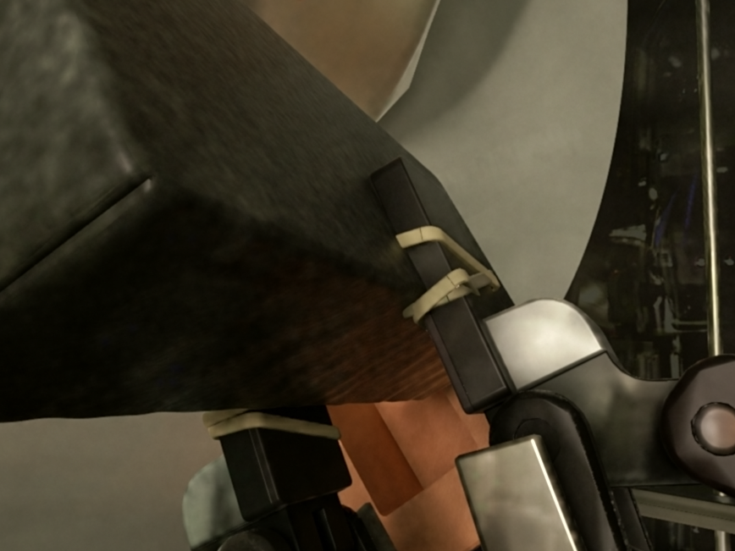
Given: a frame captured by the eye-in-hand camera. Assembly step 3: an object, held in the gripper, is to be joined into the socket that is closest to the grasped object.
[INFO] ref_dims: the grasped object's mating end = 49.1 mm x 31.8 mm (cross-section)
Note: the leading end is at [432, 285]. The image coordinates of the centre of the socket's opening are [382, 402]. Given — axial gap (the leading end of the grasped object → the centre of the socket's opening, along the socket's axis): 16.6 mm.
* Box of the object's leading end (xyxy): [346, 181, 531, 397]
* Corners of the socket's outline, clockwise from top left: [298, 363], [383, 296], [480, 448], [382, 520]
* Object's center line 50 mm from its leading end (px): [343, 247]
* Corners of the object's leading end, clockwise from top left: [346, 246], [441, 181], [531, 330], [423, 397]
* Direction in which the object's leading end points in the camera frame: [0.36, 0.22, 0.91]
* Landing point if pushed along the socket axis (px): [452, 297]
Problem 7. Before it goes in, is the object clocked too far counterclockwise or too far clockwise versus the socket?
clockwise
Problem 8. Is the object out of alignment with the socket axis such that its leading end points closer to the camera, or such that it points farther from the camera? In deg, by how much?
Farther, 0.5°
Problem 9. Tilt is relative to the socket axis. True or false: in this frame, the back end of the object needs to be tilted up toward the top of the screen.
True
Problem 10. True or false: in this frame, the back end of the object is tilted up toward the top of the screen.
False
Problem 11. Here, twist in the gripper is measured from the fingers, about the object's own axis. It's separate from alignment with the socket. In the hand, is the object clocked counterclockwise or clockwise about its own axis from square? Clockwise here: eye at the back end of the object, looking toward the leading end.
Counterclockwise
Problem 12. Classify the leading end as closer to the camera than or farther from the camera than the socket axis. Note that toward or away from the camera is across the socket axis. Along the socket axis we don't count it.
Closer
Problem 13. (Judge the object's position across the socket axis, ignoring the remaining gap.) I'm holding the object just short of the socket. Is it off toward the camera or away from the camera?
It's off toward the camera.
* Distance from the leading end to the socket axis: 0.035 m
